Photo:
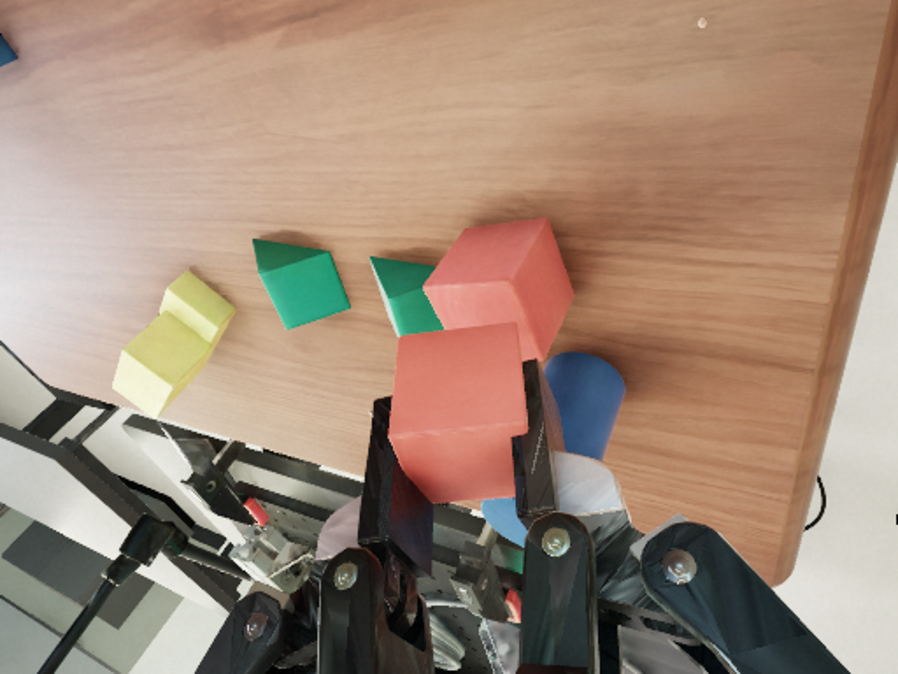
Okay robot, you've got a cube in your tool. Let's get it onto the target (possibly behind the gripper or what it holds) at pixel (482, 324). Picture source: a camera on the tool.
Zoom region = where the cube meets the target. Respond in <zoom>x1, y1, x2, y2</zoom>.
<zoom>290, 170, 640, 520</zoom>
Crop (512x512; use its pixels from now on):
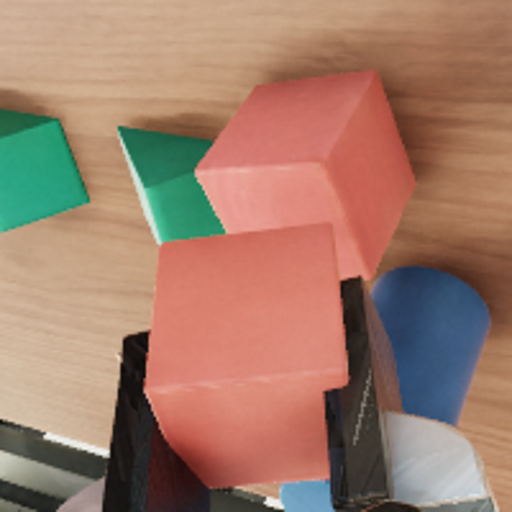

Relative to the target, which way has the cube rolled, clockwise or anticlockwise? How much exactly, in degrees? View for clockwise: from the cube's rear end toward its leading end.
16° clockwise

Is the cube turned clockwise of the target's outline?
Yes.

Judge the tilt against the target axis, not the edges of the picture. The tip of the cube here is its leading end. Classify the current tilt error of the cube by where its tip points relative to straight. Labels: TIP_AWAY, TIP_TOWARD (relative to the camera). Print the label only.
TIP_AWAY

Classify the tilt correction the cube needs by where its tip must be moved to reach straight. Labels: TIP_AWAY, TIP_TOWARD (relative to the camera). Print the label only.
TIP_TOWARD

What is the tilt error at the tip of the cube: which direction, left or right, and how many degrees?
Left, 23°

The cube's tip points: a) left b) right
a

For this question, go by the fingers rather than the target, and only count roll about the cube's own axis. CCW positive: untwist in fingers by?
+12°

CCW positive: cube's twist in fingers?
-12°

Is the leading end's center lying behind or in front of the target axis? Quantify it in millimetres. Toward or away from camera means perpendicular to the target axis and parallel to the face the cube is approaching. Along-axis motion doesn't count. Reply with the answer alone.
8.1 mm in front

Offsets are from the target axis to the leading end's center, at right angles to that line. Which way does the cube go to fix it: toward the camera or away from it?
Away from the camera, 8.1 mm.
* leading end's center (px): [258, 288]
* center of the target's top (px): [281, 226]
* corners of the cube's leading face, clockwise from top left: [157, 239], [334, 218], [347, 332], [193, 348]
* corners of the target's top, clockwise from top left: [190, 170], [321, 161], [373, 282], [248, 279]
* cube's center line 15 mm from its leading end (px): [259, 360]
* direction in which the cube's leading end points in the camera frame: [0.00, -0.73, 0.69]
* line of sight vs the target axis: 50°
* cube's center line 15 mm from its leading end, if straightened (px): [220, 354]
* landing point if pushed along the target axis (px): [304, 207]
